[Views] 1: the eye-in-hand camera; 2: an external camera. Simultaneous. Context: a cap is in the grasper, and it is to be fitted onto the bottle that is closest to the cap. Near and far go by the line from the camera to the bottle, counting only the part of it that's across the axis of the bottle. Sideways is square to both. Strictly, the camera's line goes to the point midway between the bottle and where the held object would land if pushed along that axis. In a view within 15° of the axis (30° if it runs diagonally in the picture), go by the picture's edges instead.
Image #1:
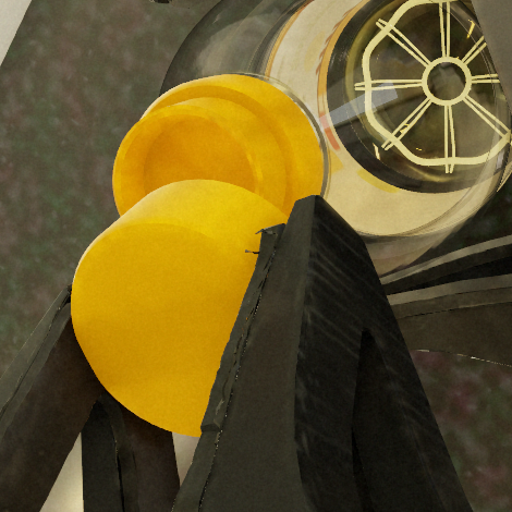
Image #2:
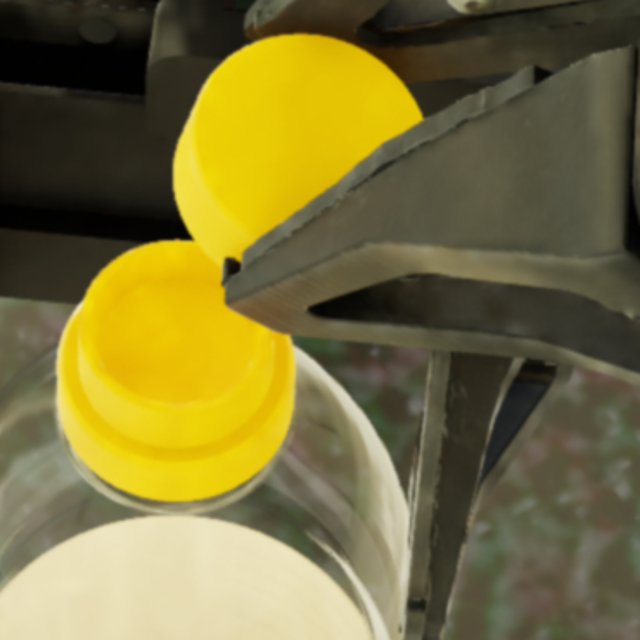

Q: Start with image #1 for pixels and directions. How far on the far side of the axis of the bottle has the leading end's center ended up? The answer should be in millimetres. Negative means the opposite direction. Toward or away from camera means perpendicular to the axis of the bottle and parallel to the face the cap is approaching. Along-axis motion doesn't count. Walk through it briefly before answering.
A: Image #1: leading end at (216, 286), bottle at (184, 187)
Image #2: leading end at (290, 184), bottle at (176, 323)
Let g be the gap along the axis, d the offset away from image #1's camera, and s the offset downward in image #1
s ≈ 14.1 mm
In image #1 it looks 0.8 mm out along the axis: 0.43 g + 0.9 d - 0.11 s = 0.8
In image #2 it looks 16.8 mm out along the axis: 0.47 g - 0.88 d + 0.02 s = 16.8
Solving: g = 21.1 mm, d = -7.5 mm
Answer: -7.5

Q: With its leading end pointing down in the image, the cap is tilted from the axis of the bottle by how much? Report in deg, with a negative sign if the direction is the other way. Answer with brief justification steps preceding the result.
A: Leading end at (216, 286)
10 mm back along its center line: (184, 324)
If it were straight, that would be at (185, 308)
The difference has a component of 14.0 px down in the image
At about 8.59 px/mm, that's 14.0 / 8.59 = 1.6 mm
Its tail end leans asin(1.6 / 10) = 9° that way, so its leading end points up in the image
Answer: -9

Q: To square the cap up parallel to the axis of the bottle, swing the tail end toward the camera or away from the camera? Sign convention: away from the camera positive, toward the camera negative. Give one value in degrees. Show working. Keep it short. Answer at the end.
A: Leading end at (216, 286)
10 mm back along its center line: (184, 324)
If it were straight, that would be at (185, 308)
The difference has a component of 9.2 px away from the camera
At about 7.54 px/mm, that's 9.2 / 7.54 = 1.2 mm
Its tail end leans asin(1.2 / 10) = 7° that way, so its leading end points toward the camera
Answer: -7
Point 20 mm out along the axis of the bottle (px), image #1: (123, 211)
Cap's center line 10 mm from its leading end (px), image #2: (308, 149)
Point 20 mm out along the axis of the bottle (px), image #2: (176, 245)
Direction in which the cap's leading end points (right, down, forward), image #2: [-0.16, 0.31, 0.94]
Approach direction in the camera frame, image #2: [0.01, 0.43, 0.90]
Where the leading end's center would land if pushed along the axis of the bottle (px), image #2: (284, 269)
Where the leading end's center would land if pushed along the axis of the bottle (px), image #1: (269, 250)
